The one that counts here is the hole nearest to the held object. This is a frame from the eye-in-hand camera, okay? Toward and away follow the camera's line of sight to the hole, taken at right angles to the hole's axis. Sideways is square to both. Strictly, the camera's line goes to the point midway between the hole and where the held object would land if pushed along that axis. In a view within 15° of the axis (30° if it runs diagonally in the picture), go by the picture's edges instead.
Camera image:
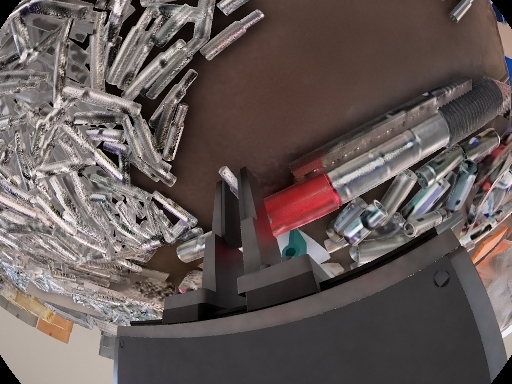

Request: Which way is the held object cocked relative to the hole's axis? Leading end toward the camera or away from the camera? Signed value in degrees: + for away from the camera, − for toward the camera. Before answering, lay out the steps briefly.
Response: Leading end at [267, 222]
50 mm back along its center line: [227, 175]
If it were straight, that would be at [228, 176]
The difference has a component of 1.0 px away from the camera
At about 0.8 px/mm, that's 1.0 / 0.8 = 1.2 mm
Its back end leans asin(1.2 / 50) = 1° that way, so its leading end points toward the camera
=> -1
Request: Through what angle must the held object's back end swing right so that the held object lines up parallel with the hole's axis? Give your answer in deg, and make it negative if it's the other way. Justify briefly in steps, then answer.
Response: Leading end at [267, 222]
50 mm back along its center line: [227, 175]
If it were straight, that would be at [228, 176]
The difference has a component of 0.5 px left
At about 1.68 px/mm, that's 0.5 / 1.68 = 0.3 mm
Its back end leans asin(0.3 / 50) = 0° that way
=> 0
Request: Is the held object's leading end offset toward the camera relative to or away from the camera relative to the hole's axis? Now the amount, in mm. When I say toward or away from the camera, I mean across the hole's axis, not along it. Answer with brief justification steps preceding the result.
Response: Leading end at [267, 222], hole at [290, 252]
Gap along the axis ≈ 46.8 mm
Pushed straight in, it lands at [290, 250]
Its miss has a component of 1.7 px away from the camera
Scale that way ≈ 0.9 px/mm
Offset = 1.7 / 0.9 = 1.9 mm
=> Away, 1.9 mm
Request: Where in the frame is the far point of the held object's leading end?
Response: [264, 219]
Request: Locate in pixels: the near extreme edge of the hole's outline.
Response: [293, 256]
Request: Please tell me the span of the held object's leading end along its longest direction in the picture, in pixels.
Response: 12 px
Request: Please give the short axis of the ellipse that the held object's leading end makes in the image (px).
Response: 8 px
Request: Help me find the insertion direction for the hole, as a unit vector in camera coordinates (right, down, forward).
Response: [0.49, 0.64, 0.60]
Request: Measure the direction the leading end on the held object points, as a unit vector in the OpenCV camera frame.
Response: [0.50, 0.64, 0.58]
